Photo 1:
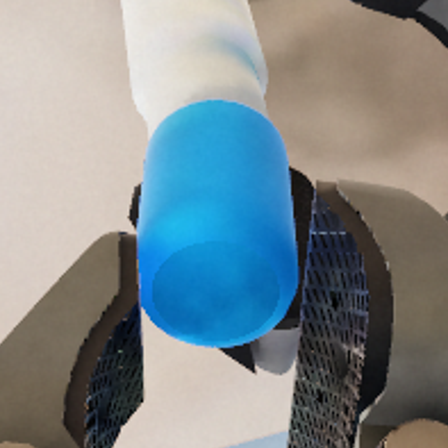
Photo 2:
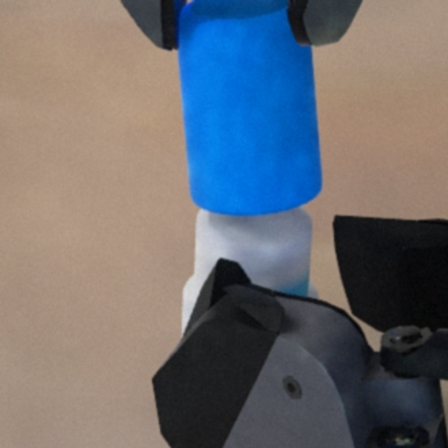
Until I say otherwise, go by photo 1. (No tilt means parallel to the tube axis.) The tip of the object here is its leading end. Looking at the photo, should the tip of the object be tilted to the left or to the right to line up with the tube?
To the left.

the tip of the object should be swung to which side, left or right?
left

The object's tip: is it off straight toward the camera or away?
Away, by 10°.

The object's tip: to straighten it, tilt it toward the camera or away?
Toward, by 10°.
